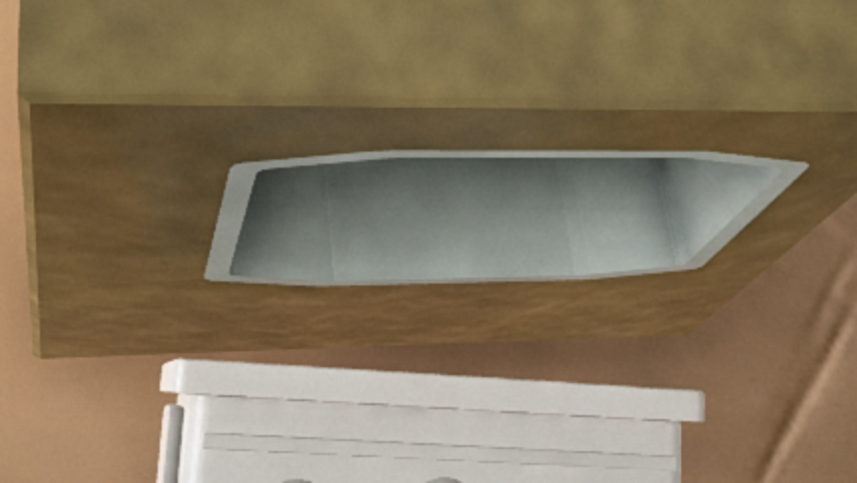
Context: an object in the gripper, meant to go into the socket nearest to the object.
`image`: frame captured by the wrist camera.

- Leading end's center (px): [423, 376]
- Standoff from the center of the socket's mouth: 11.0 mm

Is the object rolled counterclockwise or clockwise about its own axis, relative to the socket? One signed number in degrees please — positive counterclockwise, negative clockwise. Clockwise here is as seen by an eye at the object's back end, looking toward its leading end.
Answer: 0.3
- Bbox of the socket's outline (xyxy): [225, 157, 796, 284]
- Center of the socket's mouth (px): [498, 223]
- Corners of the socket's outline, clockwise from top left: [260, 157], [796, 157], [676, 272], [225, 284]

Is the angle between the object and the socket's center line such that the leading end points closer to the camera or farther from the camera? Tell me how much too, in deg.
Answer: Closer, 14.8 deg
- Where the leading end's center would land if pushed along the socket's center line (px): [409, 256]

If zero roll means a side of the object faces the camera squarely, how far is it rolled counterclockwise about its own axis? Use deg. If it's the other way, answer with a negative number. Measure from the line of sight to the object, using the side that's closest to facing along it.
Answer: -13.2

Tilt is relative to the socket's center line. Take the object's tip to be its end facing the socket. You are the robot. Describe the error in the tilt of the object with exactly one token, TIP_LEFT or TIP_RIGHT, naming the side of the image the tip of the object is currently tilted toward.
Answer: TIP_RIGHT

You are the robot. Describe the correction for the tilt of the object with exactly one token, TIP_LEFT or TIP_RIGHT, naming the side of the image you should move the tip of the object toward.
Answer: TIP_LEFT

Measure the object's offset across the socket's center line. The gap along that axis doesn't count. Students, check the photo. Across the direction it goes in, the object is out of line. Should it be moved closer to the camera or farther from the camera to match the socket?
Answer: Closer

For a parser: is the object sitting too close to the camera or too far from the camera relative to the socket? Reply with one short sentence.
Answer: It is too far from the camera.
